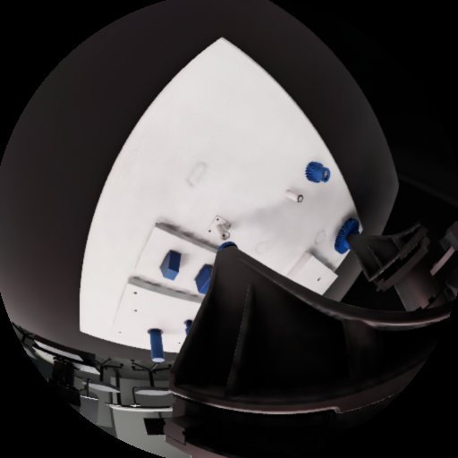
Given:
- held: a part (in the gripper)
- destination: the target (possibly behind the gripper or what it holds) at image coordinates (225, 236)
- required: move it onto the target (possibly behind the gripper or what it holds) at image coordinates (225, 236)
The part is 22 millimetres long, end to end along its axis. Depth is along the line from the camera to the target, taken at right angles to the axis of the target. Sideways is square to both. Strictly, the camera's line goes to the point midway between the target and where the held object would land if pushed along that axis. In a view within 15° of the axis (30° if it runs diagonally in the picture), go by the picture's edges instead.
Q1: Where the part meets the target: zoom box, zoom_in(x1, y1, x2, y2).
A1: zoom_in(170, 200, 270, 300)
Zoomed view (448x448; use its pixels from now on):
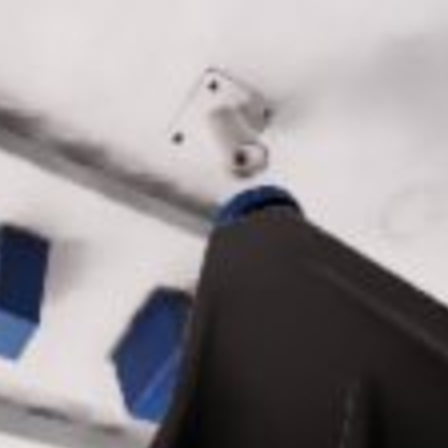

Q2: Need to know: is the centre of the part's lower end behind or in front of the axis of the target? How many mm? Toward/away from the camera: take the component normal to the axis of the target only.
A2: in front, 5 mm

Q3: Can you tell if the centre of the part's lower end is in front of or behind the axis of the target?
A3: in front

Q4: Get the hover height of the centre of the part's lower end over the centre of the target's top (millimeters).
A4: 21 mm

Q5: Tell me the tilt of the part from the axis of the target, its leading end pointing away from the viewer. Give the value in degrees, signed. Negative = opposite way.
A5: -3.9

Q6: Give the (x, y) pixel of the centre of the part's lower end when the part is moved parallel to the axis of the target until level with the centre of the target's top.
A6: [214, 157]

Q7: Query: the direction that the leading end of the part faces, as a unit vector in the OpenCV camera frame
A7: [-0.36, -0.49, 0.79]

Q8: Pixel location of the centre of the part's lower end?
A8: [255, 223]

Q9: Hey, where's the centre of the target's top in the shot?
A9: [247, 163]

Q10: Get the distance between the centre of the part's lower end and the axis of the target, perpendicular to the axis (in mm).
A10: 7 mm
